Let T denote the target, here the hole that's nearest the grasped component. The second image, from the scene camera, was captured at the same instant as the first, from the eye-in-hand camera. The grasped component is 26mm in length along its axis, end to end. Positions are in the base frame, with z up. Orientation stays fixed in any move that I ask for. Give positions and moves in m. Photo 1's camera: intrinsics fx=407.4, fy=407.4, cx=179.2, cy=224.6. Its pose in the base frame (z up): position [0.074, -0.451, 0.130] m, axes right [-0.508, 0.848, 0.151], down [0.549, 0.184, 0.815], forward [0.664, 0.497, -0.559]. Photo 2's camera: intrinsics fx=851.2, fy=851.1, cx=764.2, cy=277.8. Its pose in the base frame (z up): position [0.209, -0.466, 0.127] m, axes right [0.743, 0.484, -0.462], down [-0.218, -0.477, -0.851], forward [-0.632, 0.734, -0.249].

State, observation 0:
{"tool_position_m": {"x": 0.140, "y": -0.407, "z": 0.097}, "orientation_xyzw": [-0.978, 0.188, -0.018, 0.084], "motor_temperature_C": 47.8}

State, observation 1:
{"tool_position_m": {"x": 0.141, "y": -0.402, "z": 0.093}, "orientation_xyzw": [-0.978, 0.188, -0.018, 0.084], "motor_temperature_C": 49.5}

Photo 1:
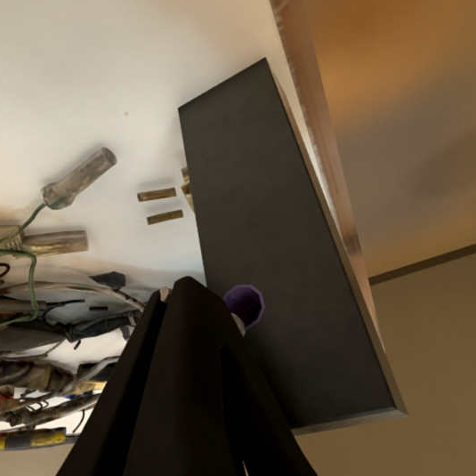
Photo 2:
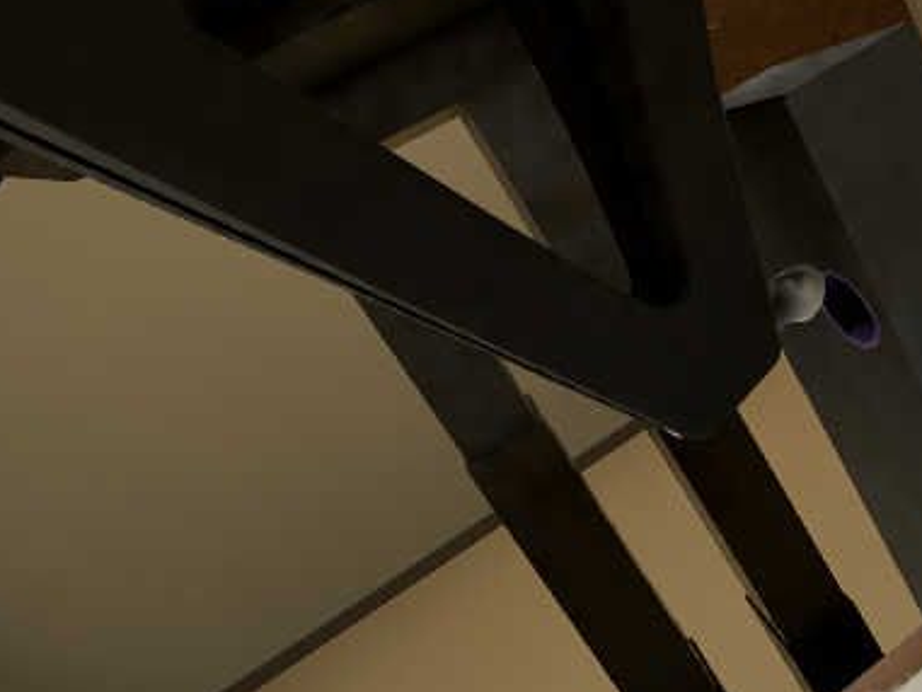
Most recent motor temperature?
49.5 C
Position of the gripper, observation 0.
{"x": 0.140, "y": -0.407, "z": 0.097}
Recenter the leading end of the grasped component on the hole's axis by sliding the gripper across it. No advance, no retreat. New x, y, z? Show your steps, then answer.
Now at {"x": 0.141, "y": -0.402, "z": 0.093}
Move by {"x": -0.001, "y": 0.001, "z": -0.007}
x: 0.141 - 0.001 = 0.140
y: -0.402 + 0.001 = -0.401
z: 0.093 - 0.007 = 0.086
Answer: {"x": 0.140, "y": -0.401, "z": 0.086}
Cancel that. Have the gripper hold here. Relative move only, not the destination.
{"x": 0.000, "y": 0.000, "z": 0.000}
